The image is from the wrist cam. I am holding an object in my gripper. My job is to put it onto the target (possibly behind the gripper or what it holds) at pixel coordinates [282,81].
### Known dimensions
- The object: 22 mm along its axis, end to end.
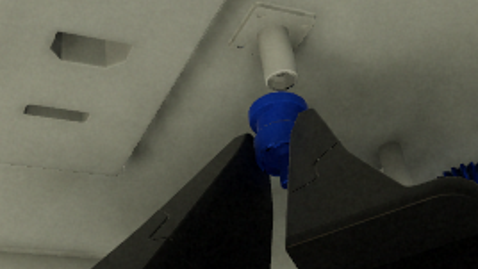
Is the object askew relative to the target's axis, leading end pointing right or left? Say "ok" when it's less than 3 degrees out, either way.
ok
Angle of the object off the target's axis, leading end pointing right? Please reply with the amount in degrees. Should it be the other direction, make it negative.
2
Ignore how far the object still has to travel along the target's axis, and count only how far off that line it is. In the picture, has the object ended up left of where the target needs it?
Yes
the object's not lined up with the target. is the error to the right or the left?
to the left
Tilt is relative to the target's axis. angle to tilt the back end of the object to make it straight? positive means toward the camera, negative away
-7°
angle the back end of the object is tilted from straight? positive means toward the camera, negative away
+7°
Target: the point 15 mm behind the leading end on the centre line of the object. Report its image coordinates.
[285, 160]
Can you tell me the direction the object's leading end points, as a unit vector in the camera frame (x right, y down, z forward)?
[-0.08, -0.68, 0.73]
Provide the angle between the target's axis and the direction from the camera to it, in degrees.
54 degrees
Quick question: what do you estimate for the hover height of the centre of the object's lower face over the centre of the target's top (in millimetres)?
8 mm
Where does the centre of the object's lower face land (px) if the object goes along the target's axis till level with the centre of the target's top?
[272, 84]
